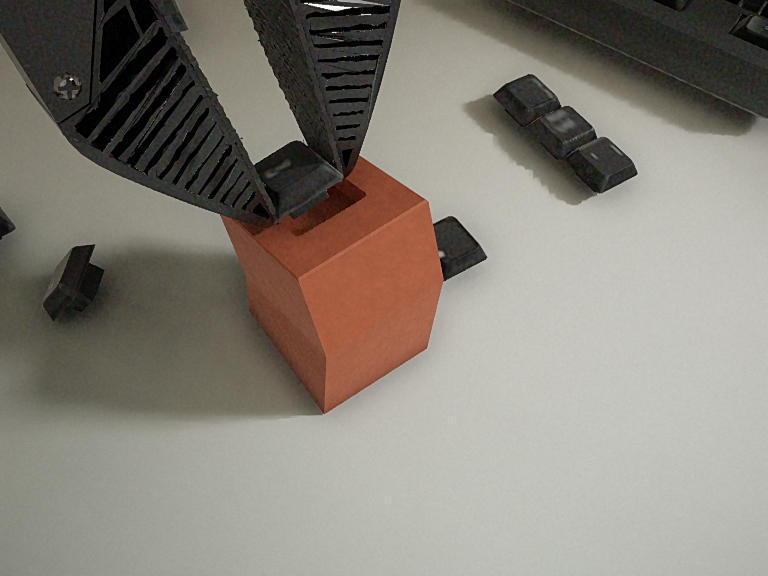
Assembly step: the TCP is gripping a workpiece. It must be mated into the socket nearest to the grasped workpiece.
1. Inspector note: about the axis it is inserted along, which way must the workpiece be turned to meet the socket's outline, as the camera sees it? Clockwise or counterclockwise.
counterclockwise
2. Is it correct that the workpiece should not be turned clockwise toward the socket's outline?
Yes
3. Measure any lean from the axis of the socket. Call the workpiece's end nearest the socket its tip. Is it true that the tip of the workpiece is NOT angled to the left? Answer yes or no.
yes
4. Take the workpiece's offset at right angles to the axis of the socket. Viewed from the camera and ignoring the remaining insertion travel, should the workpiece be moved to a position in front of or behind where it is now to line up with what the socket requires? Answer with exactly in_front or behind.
behind
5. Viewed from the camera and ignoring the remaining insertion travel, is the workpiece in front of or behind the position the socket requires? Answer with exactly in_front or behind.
in_front
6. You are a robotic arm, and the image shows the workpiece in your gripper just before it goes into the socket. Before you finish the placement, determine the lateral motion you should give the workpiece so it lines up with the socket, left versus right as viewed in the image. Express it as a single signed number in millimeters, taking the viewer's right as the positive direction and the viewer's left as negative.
+2.1 mm
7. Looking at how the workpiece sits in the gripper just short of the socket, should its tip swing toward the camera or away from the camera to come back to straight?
Its tip should swing 3° toward the camera.
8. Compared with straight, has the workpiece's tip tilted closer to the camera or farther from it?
Farther from the camera.
